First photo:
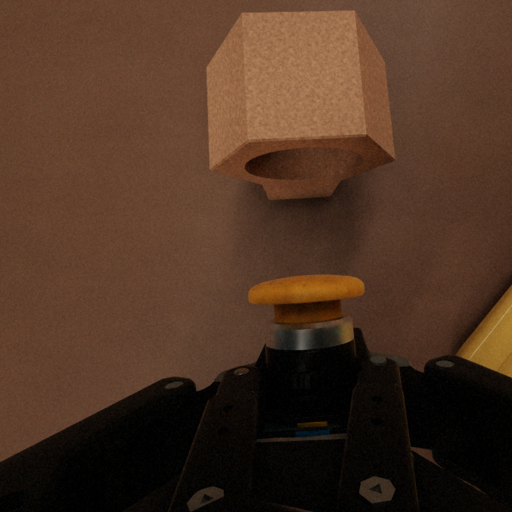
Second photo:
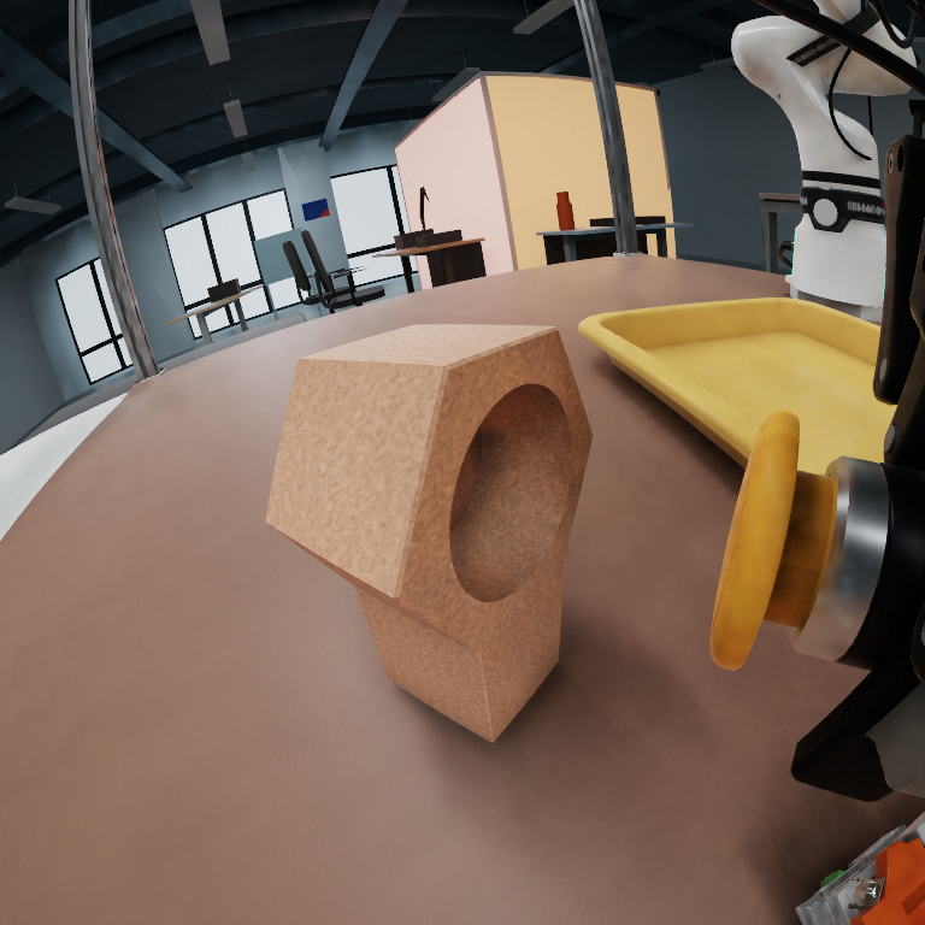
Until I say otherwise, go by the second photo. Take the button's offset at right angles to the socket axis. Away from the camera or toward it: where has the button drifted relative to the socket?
Toward it

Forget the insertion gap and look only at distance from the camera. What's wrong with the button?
Too close to the camera.

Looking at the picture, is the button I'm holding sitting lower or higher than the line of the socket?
higher
